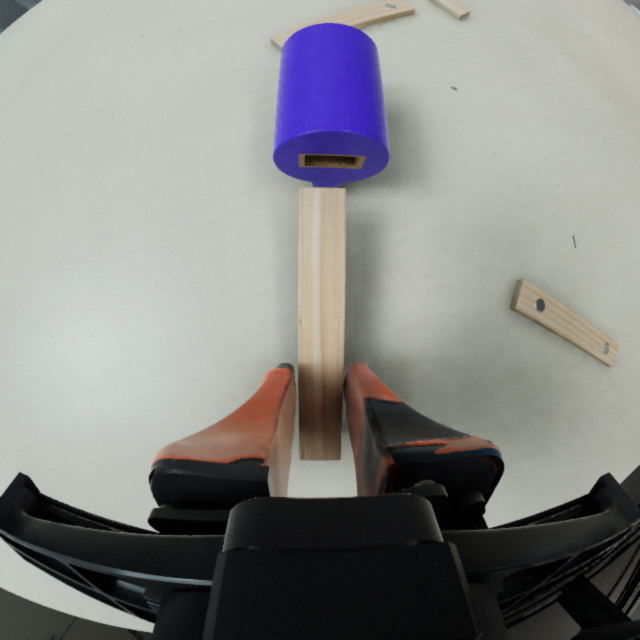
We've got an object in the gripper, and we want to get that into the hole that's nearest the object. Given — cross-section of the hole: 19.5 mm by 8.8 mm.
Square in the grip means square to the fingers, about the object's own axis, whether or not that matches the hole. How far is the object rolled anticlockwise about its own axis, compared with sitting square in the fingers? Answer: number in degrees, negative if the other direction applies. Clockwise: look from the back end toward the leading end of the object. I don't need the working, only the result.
+2
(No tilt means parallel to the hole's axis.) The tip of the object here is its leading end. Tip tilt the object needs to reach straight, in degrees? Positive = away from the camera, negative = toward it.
+6°
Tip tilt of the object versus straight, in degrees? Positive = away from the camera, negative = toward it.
-6°
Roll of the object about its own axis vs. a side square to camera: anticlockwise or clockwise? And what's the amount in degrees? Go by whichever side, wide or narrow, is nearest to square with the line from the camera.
0°
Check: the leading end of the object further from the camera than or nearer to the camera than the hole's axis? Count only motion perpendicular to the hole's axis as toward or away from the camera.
further
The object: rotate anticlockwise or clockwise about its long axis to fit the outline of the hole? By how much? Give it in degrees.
clockwise, 3°
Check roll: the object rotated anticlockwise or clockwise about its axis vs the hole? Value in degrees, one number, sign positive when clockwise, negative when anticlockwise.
-3
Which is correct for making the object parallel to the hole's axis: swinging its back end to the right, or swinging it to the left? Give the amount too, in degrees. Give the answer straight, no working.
right, 1°
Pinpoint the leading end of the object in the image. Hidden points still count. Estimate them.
(322, 189)
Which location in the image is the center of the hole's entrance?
(331, 161)
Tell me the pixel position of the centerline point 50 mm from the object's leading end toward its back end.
(321, 322)
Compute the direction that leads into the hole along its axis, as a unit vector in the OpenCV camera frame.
[0.00, -1.00, -0.02]
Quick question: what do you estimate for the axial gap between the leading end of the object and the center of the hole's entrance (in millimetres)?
9.0 mm
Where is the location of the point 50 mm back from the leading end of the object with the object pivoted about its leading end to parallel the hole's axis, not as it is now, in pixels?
(322, 323)
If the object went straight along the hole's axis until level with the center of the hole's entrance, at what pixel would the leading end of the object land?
(322, 168)
